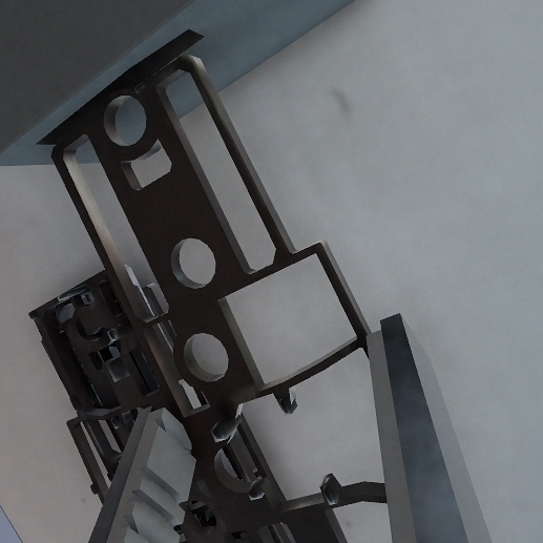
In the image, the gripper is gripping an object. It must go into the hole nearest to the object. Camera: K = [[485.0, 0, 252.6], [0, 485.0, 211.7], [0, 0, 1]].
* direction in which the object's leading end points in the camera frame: [-0.44, -0.89, 0.07]
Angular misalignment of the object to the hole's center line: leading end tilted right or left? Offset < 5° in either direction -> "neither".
neither
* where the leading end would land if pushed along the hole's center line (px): [112, 93]
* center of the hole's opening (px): [113, 92]
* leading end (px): [113, 96]
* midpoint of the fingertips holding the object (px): [271, 390]
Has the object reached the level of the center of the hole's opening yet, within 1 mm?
yes
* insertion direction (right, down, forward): [-0.45, -0.89, 0.07]
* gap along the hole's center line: 0.6 mm
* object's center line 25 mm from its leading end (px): [167, 207]
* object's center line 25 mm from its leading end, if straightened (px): [168, 207]
